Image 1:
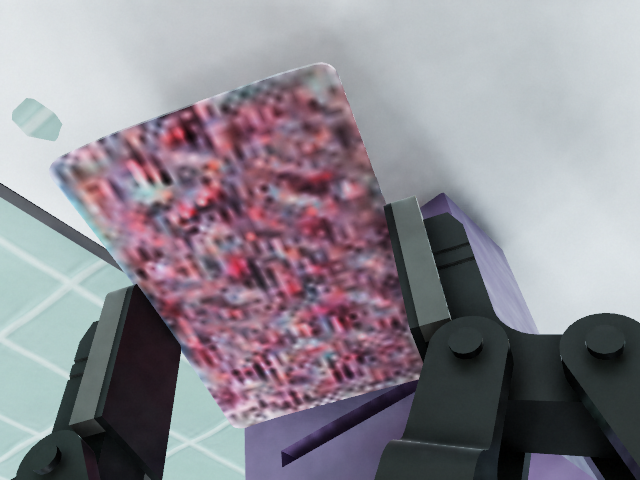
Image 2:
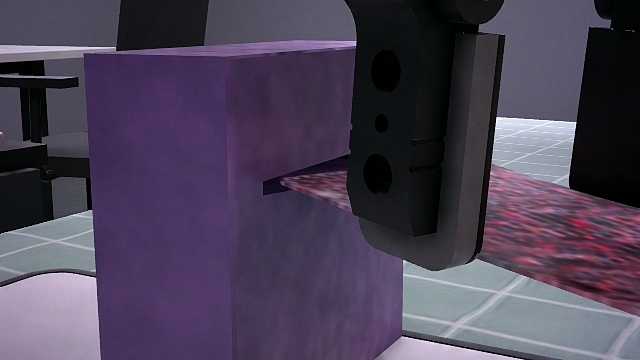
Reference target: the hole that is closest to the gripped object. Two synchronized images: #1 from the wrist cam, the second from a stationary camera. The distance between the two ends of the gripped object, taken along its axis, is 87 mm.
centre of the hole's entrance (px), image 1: [364, 411]
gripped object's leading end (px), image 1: [338, 399]
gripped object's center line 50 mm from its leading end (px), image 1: [262, 257]
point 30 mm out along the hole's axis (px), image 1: [286, 365]
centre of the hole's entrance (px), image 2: [331, 170]
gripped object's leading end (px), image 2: [374, 167]
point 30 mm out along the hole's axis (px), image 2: [454, 181]
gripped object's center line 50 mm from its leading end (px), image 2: [561, 228]
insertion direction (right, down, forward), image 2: [-0.88, -0.09, 0.46]
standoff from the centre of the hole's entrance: 11.3 mm
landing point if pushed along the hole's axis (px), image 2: [330, 163]
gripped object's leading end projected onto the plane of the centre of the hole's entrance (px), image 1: [366, 416]
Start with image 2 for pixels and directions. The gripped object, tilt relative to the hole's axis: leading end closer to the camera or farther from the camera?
farther
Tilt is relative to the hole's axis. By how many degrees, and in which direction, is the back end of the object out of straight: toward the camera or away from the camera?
21°, toward the camera
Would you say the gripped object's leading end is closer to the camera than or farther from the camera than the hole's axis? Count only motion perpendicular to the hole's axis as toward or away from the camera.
closer
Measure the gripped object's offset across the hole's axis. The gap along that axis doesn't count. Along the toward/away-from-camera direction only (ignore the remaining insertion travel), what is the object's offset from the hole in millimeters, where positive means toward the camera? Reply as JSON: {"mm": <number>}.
{"mm": 0.8}
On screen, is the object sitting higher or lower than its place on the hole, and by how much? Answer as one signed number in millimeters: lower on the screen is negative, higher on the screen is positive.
+1.5 mm
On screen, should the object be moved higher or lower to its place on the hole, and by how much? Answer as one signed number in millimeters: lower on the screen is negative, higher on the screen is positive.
-1.5 mm
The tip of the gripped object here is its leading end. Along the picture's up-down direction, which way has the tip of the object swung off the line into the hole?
Upward
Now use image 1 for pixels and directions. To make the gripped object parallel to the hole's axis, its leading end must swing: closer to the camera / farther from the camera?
closer
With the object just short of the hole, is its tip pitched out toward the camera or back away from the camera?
Back away from the camera
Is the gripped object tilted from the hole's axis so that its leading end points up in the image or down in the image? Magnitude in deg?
down, 20°
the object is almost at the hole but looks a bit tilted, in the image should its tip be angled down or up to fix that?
its tip should be angled up.
